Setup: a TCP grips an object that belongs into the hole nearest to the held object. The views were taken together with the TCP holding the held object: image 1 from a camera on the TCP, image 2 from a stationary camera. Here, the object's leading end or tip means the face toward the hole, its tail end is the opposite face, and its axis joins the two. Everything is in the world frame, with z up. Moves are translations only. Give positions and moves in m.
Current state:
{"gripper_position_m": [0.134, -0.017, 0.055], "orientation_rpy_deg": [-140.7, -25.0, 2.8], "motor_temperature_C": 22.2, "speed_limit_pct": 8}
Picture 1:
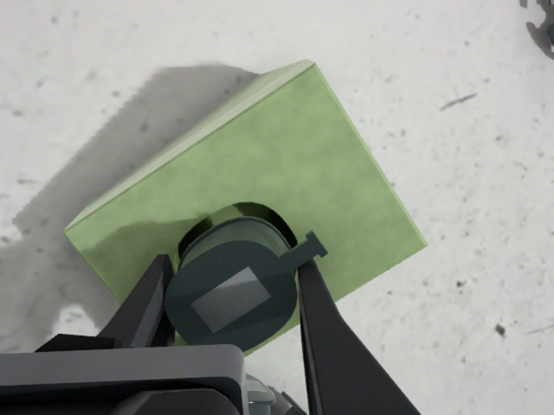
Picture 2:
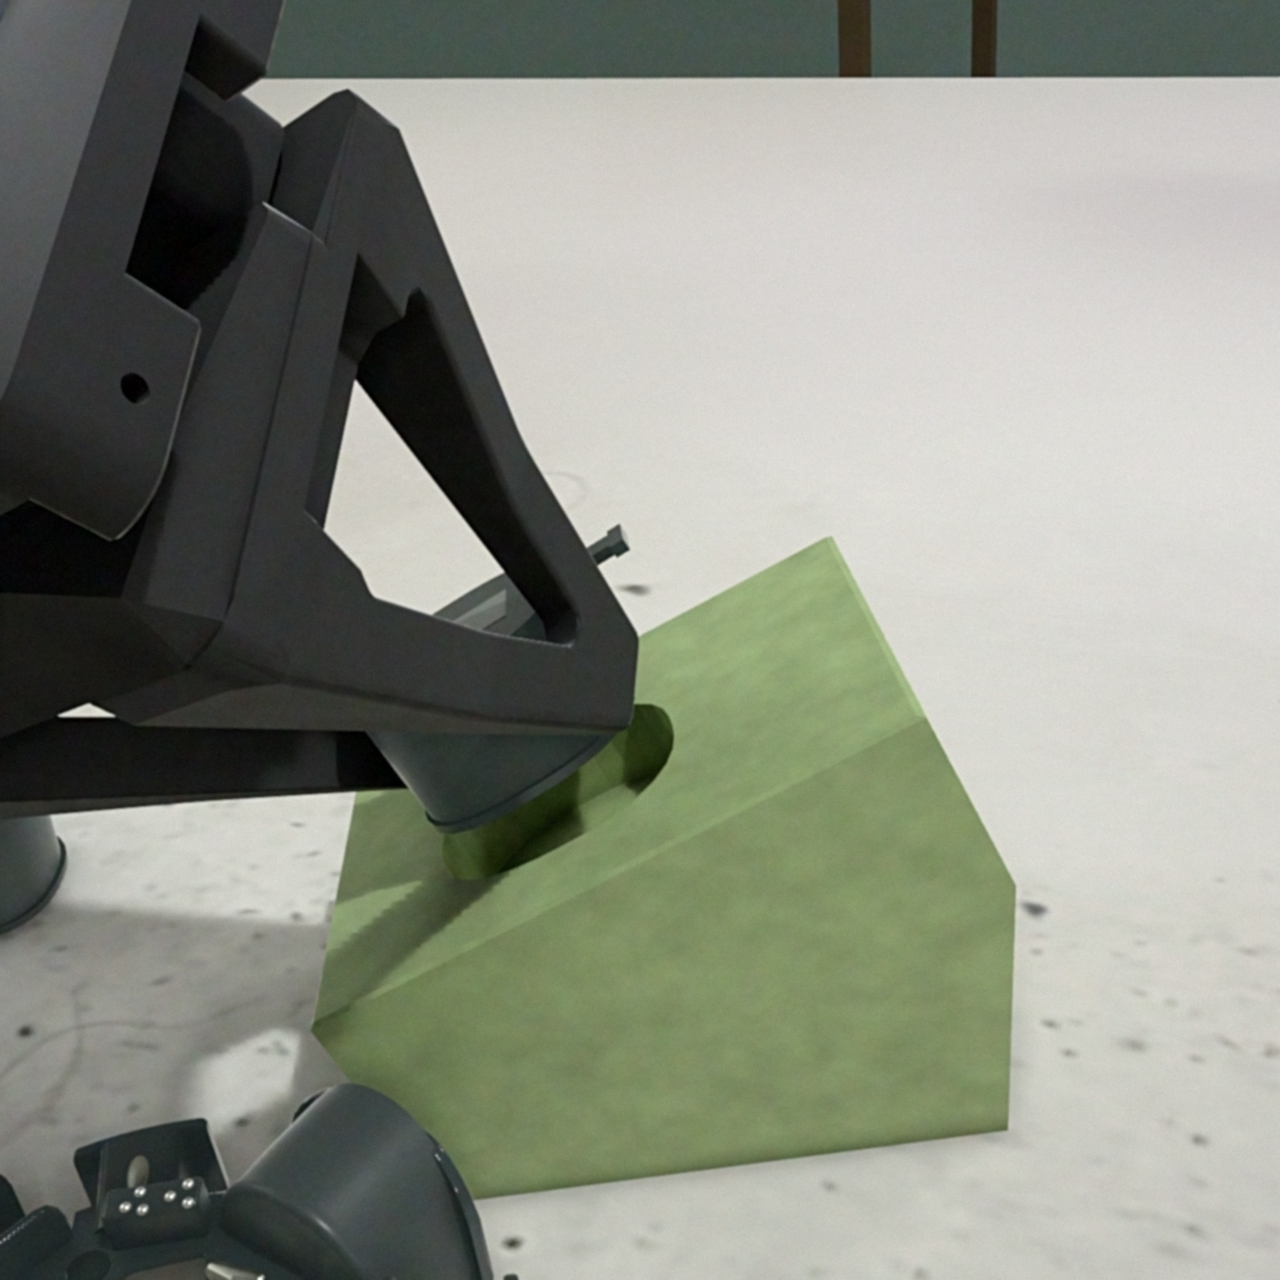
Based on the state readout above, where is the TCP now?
[0.134, -0.017, 0.055]

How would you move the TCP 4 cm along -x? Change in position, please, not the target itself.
[-0.040, 0.000, 0.000]
